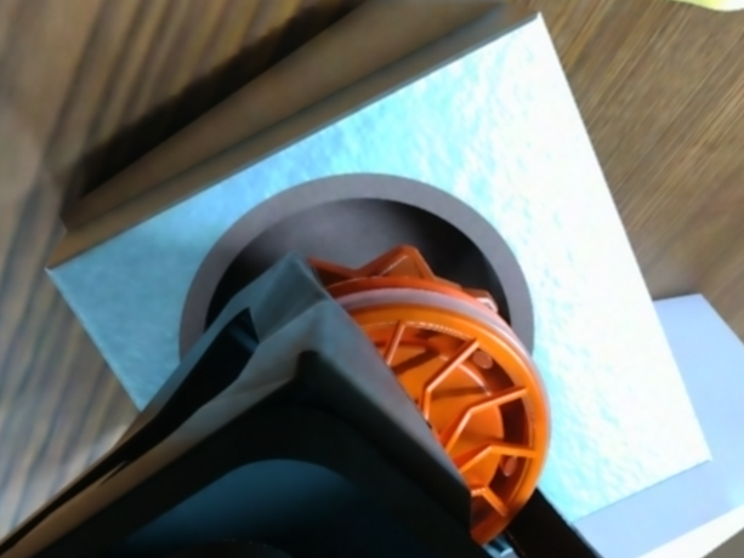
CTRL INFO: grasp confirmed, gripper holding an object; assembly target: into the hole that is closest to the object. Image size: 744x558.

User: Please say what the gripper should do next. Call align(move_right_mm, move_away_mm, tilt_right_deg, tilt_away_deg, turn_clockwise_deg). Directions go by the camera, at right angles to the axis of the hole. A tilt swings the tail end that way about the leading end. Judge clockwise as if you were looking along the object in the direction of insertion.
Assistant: align(-0.2, -2.8, -1, -4, 0)
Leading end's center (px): (367, 379)
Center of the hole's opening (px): (359, 348)
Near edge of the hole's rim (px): (322, 202)
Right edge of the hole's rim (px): (509, 311)
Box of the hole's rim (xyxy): [202, 197, 510, 482]
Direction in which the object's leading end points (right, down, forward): [-0.12, -0.45, 0.88]
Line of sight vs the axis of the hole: 24 degrees
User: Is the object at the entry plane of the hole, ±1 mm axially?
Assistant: No
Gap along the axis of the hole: 7.2 mm
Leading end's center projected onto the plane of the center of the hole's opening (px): (363, 362)
